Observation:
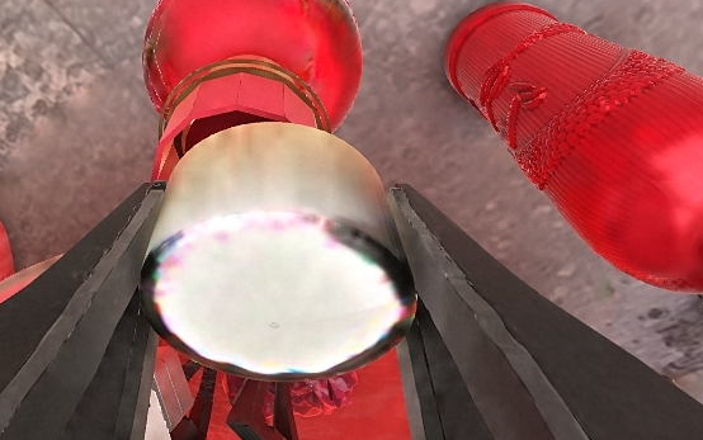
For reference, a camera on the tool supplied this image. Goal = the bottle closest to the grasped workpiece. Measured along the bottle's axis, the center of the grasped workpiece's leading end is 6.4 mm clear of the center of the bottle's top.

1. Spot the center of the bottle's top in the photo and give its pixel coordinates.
[238, 185]
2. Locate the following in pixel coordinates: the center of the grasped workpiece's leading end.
[273, 206]
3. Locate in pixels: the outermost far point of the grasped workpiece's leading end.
[266, 275]
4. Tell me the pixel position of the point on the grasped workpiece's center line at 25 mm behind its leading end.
[273, 326]
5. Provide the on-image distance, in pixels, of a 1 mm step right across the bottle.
4.4
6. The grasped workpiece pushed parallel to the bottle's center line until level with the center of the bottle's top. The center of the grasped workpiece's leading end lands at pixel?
[273, 187]
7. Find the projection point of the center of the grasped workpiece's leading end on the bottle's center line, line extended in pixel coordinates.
[236, 204]
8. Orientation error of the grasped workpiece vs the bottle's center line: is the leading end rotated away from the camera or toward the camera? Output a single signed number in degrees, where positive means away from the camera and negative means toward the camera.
-9
